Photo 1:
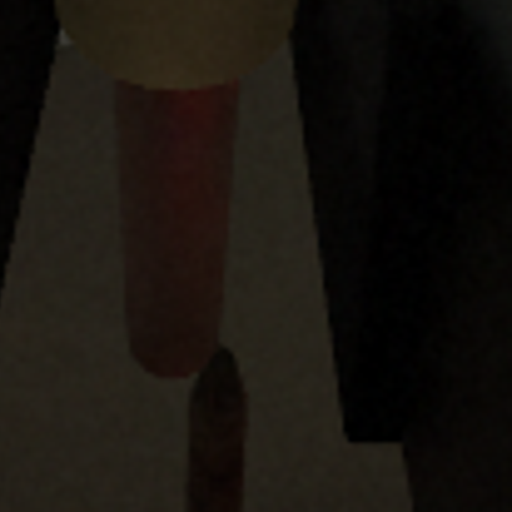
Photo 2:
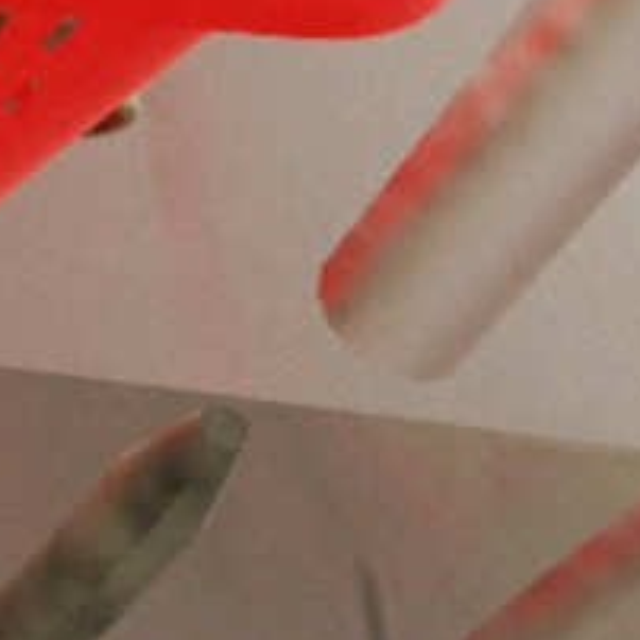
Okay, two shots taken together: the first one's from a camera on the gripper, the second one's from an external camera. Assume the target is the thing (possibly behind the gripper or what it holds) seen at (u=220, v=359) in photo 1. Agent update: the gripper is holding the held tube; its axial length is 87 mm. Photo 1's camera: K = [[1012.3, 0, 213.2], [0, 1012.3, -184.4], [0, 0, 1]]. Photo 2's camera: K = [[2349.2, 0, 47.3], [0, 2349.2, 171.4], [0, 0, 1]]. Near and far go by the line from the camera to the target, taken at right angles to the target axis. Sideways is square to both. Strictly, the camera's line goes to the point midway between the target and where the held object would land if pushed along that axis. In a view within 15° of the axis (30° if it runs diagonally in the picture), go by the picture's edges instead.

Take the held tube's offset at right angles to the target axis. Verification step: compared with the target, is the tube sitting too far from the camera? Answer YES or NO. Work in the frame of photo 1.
NO

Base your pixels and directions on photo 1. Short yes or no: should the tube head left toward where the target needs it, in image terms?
No

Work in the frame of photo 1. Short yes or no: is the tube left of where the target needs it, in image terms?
Yes

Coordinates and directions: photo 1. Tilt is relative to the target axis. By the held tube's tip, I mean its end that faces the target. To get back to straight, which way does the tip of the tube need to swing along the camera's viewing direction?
Toward the camera
